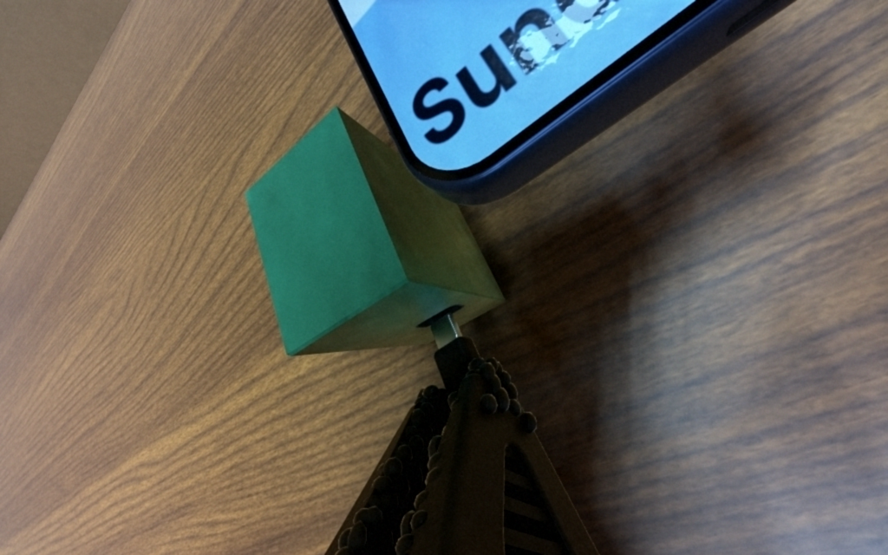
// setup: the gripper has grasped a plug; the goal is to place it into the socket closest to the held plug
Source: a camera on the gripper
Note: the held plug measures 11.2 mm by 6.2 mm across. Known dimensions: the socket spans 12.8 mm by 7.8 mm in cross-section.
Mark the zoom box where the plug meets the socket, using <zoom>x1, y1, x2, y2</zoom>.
<zoom>380, 300, 480, 400</zoom>
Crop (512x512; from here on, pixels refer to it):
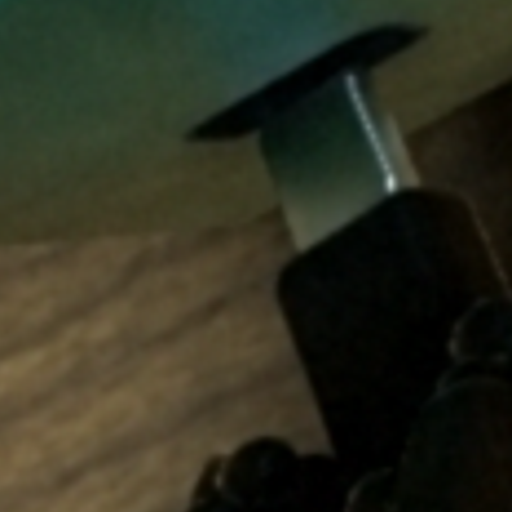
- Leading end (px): (309, 96)
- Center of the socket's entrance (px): (307, 84)
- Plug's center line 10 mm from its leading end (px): (379, 268)
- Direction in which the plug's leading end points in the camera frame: [-0.37, -0.83, 0.42]
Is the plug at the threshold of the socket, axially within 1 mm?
Yes
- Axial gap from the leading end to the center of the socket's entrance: 0.6 mm
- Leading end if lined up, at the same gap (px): (311, 93)
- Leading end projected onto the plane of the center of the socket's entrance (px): (305, 86)
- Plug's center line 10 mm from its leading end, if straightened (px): (383, 270)
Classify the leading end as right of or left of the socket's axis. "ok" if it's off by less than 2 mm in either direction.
ok
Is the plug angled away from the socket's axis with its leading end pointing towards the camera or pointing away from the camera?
Away
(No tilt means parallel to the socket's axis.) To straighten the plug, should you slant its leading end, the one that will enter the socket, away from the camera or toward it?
toward
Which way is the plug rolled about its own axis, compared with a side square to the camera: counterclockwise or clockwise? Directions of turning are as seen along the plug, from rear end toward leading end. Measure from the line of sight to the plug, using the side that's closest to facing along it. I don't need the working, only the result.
Counterclockwise
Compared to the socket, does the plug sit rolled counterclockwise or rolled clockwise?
Counterclockwise
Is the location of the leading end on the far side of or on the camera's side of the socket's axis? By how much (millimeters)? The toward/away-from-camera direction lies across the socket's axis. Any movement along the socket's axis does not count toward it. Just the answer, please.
0.3 mm to the far side
